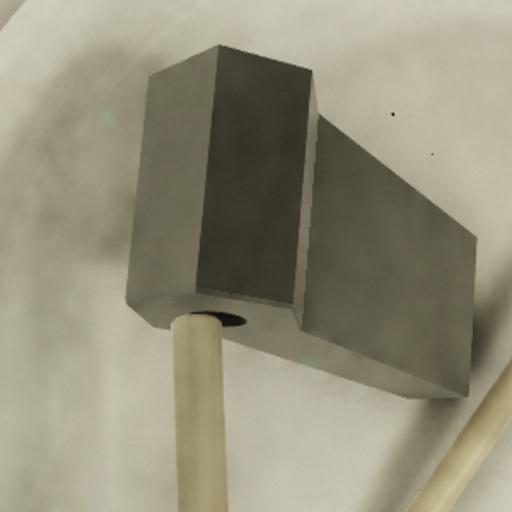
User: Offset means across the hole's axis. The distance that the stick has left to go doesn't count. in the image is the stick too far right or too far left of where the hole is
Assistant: too far left
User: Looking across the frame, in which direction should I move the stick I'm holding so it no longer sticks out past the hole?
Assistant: To the right.
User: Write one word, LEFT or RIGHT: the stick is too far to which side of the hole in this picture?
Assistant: LEFT
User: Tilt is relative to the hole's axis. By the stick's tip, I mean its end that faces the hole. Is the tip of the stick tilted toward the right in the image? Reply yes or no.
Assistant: no
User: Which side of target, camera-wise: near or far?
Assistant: Near.
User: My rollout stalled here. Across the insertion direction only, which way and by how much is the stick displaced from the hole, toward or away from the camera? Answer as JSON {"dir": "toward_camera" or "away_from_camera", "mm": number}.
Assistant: {"dir": "toward_camera", "mm": 8.7}
